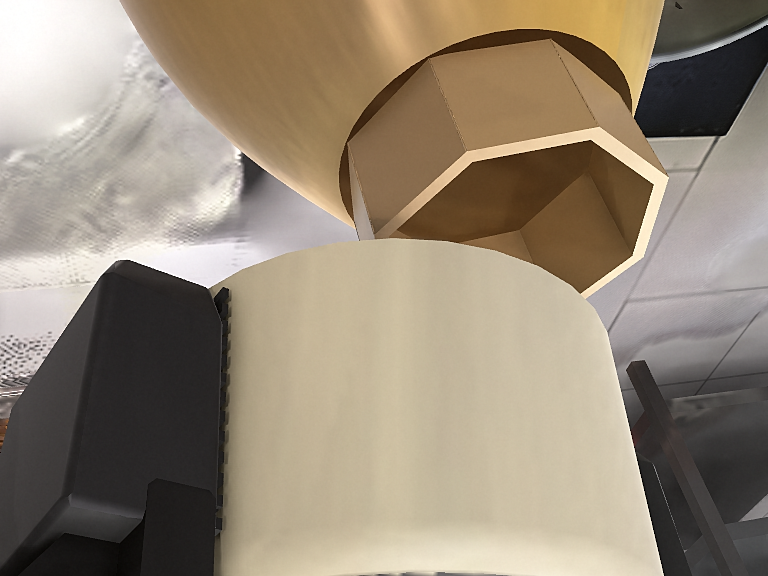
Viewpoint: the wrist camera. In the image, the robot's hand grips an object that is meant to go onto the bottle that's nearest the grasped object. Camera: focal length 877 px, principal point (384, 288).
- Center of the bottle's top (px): (518, 247)
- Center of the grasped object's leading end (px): (384, 371)
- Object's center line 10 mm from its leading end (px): (389, 481)
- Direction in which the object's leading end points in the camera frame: [-0.04, -0.79, 0.62]
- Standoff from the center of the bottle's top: 14 mm
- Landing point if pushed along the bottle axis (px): (350, 245)
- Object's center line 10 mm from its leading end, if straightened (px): (412, 478)

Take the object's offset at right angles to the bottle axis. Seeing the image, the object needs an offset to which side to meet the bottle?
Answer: The right

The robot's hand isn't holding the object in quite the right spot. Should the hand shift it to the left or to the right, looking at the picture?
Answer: It should shift it to the right.

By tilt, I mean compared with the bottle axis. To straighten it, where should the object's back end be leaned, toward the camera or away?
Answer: It should be leaned away from the camera.

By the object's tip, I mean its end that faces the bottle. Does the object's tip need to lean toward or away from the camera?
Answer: It needs to lean toward the camera.

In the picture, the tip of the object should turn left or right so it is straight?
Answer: left

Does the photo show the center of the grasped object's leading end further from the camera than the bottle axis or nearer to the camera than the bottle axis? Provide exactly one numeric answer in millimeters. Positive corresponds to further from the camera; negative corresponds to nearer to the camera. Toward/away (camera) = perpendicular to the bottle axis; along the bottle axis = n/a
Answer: -9
